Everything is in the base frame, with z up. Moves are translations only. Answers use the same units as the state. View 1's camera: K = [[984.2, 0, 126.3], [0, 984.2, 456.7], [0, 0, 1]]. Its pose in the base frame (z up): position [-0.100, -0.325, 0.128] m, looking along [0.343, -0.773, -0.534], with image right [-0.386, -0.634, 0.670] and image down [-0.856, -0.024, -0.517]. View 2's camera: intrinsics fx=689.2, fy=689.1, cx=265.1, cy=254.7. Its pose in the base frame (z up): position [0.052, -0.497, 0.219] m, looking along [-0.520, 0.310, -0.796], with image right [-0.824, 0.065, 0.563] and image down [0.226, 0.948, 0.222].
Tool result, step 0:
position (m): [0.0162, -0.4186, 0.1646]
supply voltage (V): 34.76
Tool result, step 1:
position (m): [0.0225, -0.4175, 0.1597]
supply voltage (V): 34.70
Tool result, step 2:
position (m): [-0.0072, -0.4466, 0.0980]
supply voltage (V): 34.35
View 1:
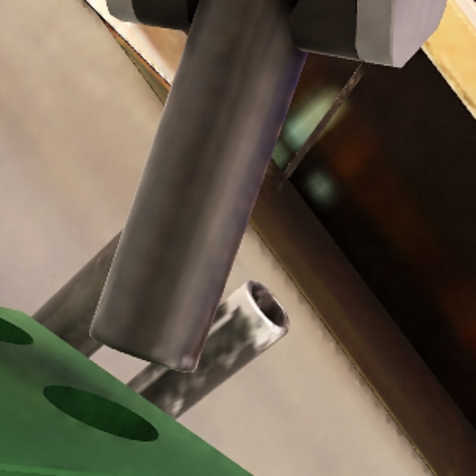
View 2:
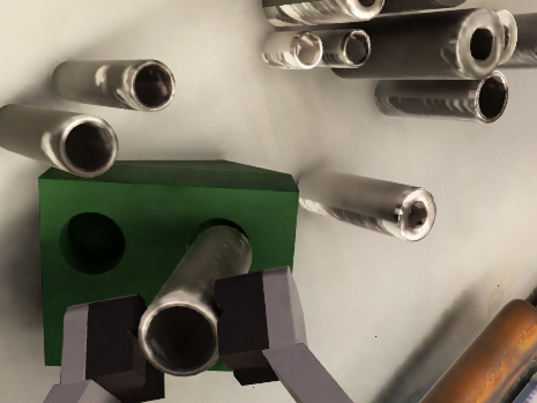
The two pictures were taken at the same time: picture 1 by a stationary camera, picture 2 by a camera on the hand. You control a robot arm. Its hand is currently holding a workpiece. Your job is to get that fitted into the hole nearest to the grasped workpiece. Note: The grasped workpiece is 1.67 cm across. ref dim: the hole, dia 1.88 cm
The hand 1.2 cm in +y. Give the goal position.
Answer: [-0.0072, -0.4346, 0.0980]
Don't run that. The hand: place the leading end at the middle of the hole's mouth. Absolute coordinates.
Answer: [-0.0113, -0.4448, 0.0885]
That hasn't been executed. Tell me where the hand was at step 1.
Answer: [0.0225, -0.4175, 0.1597]
